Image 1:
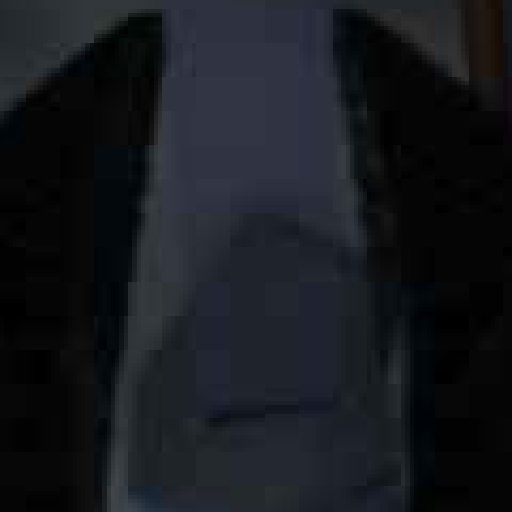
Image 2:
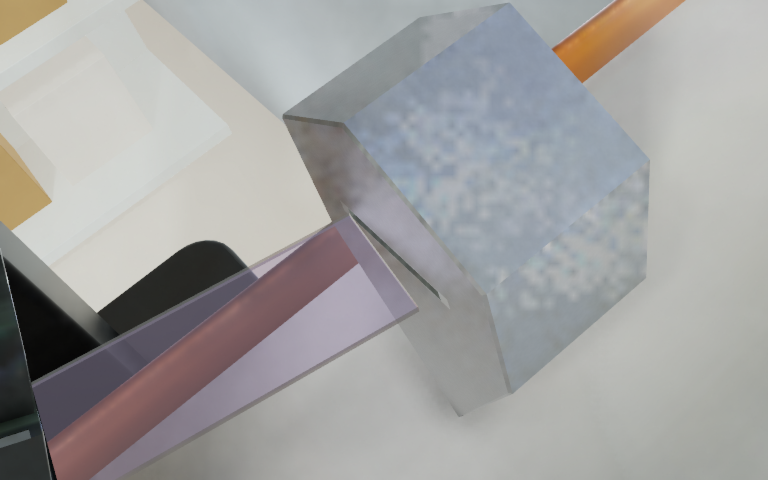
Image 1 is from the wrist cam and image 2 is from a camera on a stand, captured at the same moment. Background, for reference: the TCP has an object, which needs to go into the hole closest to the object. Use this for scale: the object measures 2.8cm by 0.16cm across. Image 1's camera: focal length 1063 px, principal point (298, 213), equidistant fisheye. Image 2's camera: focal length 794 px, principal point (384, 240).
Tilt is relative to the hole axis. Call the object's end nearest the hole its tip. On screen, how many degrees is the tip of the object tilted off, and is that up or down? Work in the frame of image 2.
9°, down
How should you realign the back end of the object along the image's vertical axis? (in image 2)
Tilt it down
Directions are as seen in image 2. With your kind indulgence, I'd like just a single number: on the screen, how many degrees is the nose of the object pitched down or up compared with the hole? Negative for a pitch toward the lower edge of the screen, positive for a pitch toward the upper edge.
-9°
